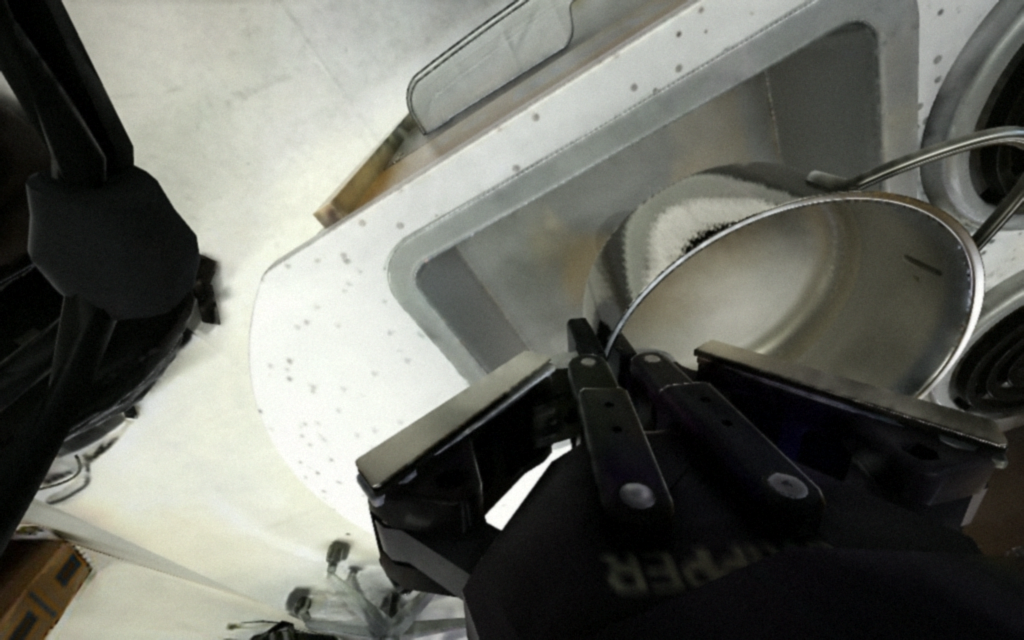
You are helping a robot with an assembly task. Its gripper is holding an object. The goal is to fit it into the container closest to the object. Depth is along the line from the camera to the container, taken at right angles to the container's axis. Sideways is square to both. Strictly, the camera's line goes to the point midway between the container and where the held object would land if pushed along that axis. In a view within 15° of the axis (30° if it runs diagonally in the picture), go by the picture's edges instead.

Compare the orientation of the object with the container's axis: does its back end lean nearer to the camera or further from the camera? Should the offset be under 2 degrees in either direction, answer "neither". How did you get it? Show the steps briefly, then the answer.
Leading end at (703, 286)
30 mm back along its center line: (733, 323)
If it were straight, that would be at (733, 323)
The difference has a component of 0.7 px nearer to the camera
At about 1.74 px/mm, that's 0.7 / 1.74 = 0.4 mm
Its back end leans asin(0.4 / 30) = 1° that way, so its leading end points further from the camera
Answer: neither
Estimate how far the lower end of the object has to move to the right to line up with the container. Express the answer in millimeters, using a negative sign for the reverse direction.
-17.0
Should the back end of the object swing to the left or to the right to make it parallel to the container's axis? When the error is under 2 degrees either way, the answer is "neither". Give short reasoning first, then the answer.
Leading end at (703, 286)
30 mm back along its center line: (733, 323)
If it were straight, that would be at (733, 323)
The difference has a component of 0.3 px to the left
At about 2.62 px/mm, that's 0.3 / 2.62 = 0.1 mm
Its back end leans asin(0.1 / 30) = 0° that way
Answer: neither
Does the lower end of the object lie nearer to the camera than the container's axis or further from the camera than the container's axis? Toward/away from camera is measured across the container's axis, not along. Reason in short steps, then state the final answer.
Leading end at (703, 286), container at (660, 289)
Gap along the axis ≈ 26.8 mm
Pushed straight in, it lands at (681, 260)
Its miss has a component of 11.4 px nearer to the camera
Scale that way ≈ 1.5 px/mm
Offset = 11.4 / 1.5 = 7.6 mm
Answer: nearer
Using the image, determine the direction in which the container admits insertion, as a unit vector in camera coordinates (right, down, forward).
[-0.06, -0.57, 0.82]
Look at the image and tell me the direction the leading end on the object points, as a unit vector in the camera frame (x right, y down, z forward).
[-0.04, -0.57, 0.82]
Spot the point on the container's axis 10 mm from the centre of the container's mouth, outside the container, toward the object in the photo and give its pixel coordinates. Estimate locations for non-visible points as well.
(666, 298)
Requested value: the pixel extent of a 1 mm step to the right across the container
1.9
